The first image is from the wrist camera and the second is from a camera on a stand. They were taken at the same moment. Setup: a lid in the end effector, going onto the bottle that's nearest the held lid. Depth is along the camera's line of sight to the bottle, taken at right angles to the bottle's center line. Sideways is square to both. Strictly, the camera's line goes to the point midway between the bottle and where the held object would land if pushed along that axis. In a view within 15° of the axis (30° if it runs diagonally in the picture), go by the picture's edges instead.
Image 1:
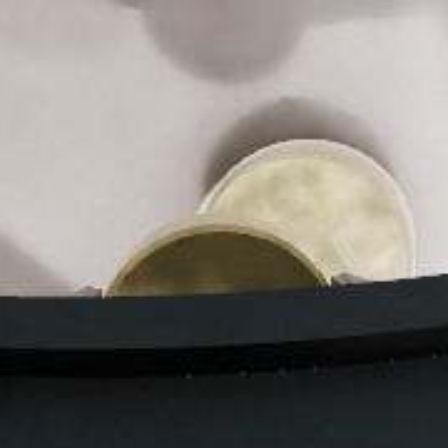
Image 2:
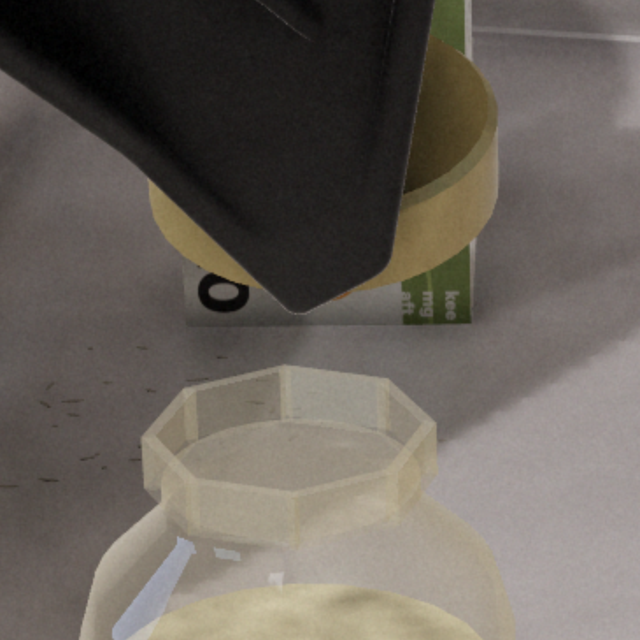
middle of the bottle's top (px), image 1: (283, 299)
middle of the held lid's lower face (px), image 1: (217, 320)
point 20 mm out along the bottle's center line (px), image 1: (269, 334)
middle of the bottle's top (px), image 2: (288, 429)
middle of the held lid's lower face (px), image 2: (323, 187)
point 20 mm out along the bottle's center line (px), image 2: (281, 259)
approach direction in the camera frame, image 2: [0.05, 0.86, 0.50]
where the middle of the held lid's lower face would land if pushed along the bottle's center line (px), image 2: (331, 398)
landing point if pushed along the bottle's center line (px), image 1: (241, 279)

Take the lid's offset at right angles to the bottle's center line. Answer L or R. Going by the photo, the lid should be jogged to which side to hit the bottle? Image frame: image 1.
R

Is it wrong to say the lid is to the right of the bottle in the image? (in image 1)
Yes

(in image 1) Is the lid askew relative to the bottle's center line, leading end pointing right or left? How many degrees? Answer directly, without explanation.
left, 10.5°

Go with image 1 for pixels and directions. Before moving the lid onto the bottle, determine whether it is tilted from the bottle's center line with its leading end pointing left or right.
left

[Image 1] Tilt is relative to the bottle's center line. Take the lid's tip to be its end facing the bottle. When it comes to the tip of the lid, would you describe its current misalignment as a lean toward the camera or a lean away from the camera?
Away

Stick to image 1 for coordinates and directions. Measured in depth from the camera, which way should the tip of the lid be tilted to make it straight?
Toward the camera

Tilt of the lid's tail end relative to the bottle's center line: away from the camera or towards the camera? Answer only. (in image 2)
towards

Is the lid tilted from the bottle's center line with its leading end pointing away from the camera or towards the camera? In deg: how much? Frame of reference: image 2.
away, 12.3°
